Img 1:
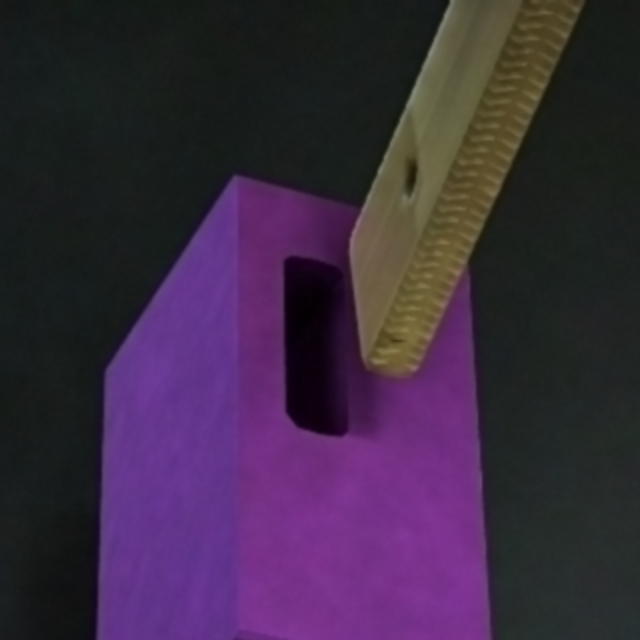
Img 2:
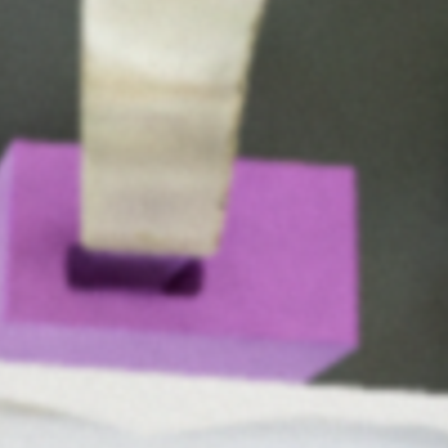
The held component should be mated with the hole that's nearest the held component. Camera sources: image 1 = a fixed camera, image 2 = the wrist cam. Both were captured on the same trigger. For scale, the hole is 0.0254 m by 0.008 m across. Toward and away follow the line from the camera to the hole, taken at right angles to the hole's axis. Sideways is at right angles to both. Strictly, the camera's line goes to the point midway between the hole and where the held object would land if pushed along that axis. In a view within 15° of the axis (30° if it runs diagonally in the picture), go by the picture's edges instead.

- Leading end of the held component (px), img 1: (376, 316)
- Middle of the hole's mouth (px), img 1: (315, 344)
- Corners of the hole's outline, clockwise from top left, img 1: (283, 251), (344, 266), (349, 440), (285, 426)
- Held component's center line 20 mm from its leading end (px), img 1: (437, 188)
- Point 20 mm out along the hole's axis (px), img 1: (388, 248)
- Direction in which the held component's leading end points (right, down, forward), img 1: [-0.30, 0.67, 0.68]
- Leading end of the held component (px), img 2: (149, 236)
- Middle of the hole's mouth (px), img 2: (134, 270)
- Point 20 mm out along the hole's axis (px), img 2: (160, 242)
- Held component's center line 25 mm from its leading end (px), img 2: (154, 210)
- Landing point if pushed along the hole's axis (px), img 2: (139, 248)
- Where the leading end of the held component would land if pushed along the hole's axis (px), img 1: (345, 355)
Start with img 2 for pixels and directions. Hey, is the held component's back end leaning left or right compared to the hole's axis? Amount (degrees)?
11° left
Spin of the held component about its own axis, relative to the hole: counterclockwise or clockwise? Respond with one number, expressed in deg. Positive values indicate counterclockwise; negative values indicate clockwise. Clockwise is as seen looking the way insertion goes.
-1
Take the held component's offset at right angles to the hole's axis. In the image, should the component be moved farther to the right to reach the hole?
No
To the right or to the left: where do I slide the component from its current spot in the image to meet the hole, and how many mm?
To the left, 1 mm
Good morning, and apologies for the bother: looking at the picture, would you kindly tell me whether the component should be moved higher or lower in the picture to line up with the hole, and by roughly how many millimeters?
Lower, by 4 mm
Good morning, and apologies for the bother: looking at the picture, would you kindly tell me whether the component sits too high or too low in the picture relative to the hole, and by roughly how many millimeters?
Too high, by 4 mm
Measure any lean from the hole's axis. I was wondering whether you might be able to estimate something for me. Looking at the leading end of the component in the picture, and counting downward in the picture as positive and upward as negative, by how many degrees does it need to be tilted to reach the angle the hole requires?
+5°
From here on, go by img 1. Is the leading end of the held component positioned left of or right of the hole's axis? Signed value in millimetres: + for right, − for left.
4
